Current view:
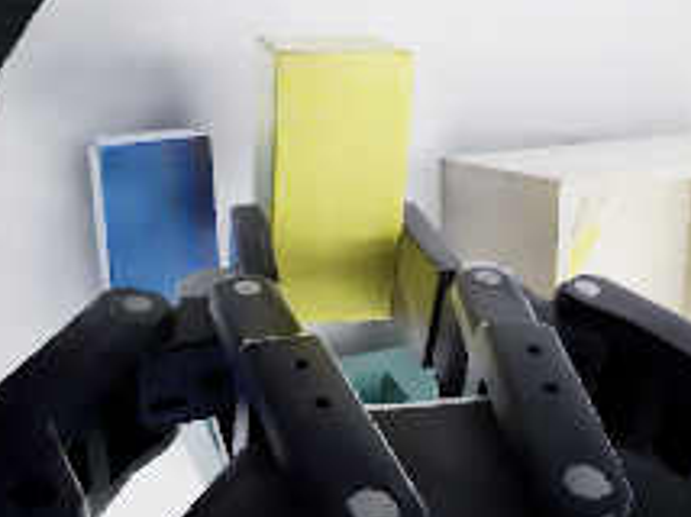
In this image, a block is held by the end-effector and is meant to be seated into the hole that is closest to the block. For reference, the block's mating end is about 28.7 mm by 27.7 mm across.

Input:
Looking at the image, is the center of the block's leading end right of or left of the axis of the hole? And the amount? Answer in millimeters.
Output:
13.0 mm left
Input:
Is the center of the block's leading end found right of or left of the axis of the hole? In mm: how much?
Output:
13.0 mm left
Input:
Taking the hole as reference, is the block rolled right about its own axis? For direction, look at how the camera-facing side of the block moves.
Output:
No
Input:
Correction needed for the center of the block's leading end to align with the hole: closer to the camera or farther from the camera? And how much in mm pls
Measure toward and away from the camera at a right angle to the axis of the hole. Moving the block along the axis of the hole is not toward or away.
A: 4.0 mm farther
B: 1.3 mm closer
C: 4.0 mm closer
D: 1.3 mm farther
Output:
A
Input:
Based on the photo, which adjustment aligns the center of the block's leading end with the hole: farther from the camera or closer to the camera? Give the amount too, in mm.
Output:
4.0 mm farther
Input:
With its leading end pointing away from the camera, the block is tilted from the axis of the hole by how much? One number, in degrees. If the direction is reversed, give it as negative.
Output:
-4
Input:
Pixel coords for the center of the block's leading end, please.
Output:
(317, 296)
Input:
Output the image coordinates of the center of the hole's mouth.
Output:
(359, 410)
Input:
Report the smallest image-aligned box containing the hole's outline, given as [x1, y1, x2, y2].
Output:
[285, 368, 435, 458]
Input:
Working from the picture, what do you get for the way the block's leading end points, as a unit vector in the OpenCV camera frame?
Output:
[0.01, 0.96, 0.30]
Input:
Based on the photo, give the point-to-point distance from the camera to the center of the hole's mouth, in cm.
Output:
20.2 cm
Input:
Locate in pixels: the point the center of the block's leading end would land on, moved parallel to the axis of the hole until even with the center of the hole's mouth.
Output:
(308, 415)
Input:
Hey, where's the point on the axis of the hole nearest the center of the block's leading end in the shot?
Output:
(372, 292)
